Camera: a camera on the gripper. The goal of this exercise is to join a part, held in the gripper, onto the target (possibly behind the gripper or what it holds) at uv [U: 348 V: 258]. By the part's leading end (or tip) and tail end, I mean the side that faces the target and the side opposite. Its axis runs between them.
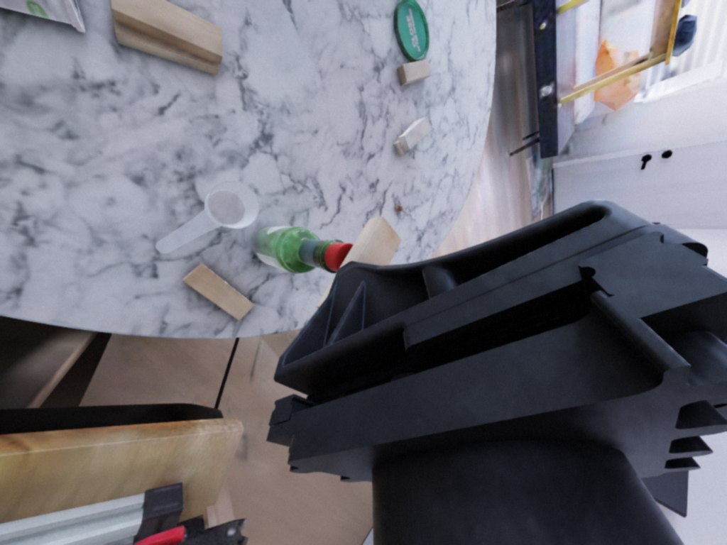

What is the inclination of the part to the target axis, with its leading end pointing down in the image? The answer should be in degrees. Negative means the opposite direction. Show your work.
Leading end at (356, 269)
10 mm back along its center line: (365, 269)
If it were straight, that would be at (365, 272)
The difference has a component of 2.5 px up in the image
At about 1.5 px/mm, that's 2.5 / 1.5 = 1.7 mm
Its tail end leans asin(1.7 / 10) = 10° that way, so its leading end points down in the image
So: 10

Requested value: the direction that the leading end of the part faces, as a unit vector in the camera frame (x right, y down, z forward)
[-0.65, 0.02, 0.76]

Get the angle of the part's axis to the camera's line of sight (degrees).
39°

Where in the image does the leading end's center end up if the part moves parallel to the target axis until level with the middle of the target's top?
(346, 267)

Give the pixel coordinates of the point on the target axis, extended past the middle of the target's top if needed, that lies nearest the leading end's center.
(358, 260)
